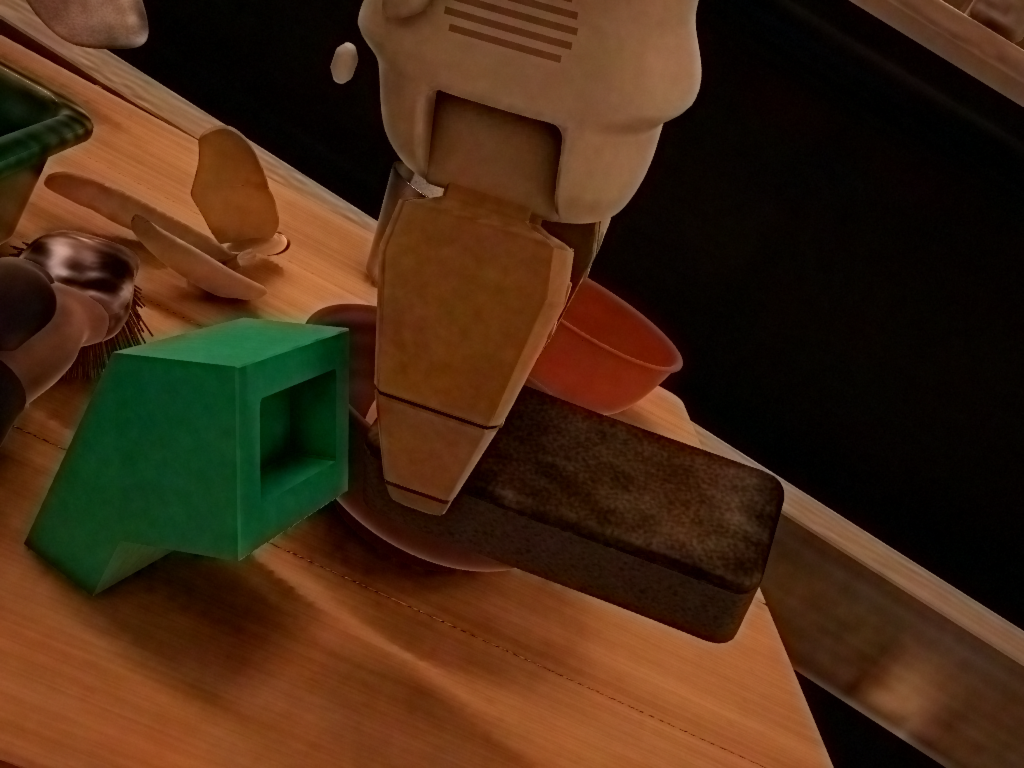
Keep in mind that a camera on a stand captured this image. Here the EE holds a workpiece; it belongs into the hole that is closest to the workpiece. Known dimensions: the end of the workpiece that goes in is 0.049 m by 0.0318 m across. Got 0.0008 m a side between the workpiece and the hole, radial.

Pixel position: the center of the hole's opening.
x=300, y=432
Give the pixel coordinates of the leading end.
x=389, y=424
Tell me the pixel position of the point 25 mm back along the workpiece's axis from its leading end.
x=458, y=450
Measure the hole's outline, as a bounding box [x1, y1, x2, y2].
[259, 368, 336, 504]
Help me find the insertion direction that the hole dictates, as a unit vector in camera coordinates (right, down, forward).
[-0.95, -0.11, 0.29]
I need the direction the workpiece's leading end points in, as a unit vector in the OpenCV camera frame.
[-0.93, -0.33, 0.18]
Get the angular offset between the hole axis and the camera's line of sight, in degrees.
63
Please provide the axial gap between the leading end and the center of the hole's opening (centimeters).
2.5
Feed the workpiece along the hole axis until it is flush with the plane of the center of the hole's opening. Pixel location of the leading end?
x=322, y=415
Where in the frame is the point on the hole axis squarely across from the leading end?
x=370, y=441
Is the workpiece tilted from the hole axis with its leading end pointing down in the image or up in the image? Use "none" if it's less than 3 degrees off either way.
up
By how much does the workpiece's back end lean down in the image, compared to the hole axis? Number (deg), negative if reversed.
+13
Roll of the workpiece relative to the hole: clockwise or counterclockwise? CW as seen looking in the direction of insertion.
counterclockwise
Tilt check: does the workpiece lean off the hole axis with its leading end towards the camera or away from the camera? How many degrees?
7 degrees towards
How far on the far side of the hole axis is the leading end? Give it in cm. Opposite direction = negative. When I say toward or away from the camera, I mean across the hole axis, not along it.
+1.3
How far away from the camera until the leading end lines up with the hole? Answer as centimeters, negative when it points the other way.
-1.3
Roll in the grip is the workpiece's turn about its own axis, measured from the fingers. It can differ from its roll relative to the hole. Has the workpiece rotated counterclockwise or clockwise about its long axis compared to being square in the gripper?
counterclockwise
